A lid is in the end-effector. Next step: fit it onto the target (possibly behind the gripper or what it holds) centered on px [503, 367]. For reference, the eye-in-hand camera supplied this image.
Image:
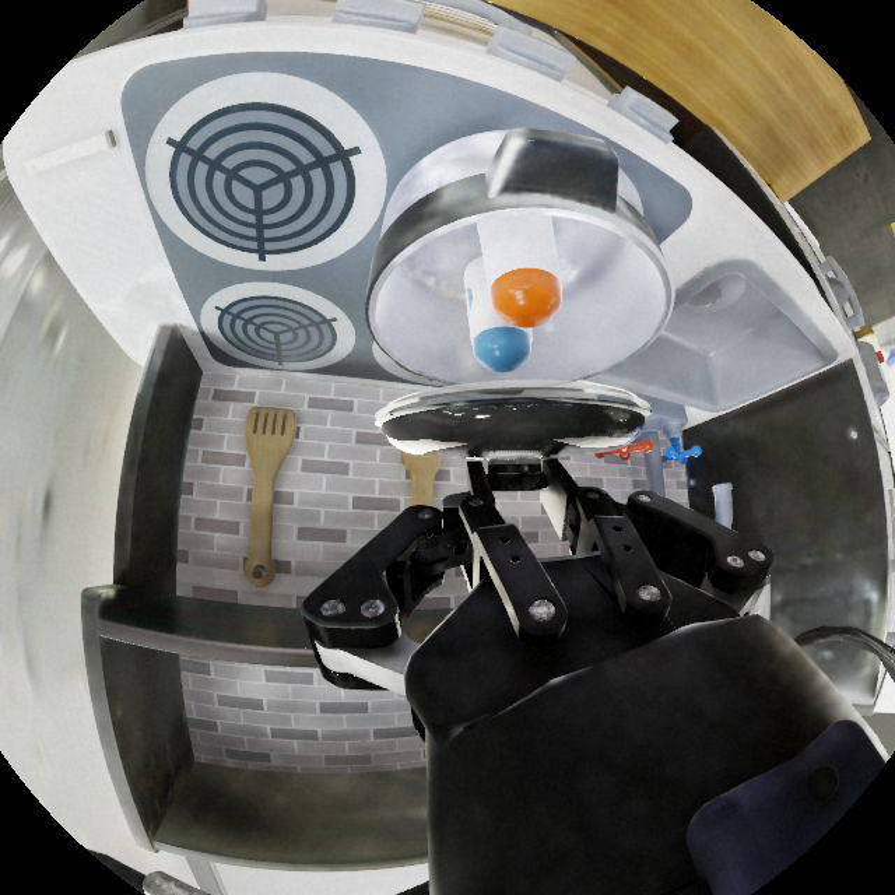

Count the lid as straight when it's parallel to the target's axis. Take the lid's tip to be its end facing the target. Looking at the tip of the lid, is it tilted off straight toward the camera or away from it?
Toward

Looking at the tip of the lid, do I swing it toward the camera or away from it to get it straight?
Away

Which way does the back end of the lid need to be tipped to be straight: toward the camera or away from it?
The back end needs to be tipped toward the camera.

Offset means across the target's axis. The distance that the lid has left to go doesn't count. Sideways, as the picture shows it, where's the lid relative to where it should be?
Too far right
